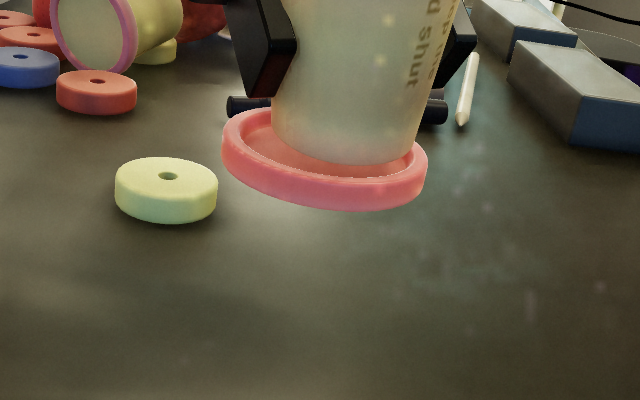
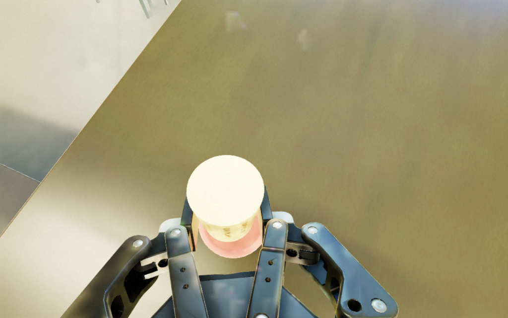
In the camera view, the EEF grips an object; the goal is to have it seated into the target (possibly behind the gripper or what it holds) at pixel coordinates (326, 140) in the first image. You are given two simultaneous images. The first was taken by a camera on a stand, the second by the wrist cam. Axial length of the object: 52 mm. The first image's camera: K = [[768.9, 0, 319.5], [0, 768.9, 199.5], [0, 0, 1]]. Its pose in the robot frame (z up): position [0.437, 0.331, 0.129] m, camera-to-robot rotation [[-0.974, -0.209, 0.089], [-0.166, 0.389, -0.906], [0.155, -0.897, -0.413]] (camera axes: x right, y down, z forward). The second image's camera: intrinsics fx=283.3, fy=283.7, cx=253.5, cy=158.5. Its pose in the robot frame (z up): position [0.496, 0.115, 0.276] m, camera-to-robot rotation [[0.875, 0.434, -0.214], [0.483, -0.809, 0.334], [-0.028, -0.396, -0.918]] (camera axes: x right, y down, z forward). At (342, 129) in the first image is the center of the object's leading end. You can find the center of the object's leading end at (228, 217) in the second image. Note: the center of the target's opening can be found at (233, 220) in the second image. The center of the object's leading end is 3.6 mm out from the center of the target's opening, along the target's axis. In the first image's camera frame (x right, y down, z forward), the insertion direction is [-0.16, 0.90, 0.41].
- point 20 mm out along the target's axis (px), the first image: (339, 66)
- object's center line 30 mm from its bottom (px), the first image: (360, 19)
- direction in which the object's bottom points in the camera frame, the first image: [-0.13, 0.83, 0.54]
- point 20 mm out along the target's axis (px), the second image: (230, 214)
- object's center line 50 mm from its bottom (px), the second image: (225, 189)
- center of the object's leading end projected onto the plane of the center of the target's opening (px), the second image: (229, 218)
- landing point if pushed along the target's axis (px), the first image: (340, 142)

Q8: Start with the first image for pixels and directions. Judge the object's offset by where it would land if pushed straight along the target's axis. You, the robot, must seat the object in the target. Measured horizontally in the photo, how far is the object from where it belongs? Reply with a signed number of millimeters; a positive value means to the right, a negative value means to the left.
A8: +3.6 mm

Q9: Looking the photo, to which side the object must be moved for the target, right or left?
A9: Left

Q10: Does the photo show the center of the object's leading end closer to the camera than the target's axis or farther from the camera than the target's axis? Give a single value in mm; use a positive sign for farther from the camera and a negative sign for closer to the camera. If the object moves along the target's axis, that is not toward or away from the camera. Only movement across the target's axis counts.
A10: -0.1

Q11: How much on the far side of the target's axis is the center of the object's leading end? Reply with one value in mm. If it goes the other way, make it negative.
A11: -0.1

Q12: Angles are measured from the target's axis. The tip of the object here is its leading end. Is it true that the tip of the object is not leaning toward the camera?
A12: Yes

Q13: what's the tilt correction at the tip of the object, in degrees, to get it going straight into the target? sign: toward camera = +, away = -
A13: +8°

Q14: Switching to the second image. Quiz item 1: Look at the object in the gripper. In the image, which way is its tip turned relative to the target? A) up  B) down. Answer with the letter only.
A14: B

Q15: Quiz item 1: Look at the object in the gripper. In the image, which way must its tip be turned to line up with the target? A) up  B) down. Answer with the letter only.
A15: A

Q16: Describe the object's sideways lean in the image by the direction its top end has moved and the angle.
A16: Right, 4°
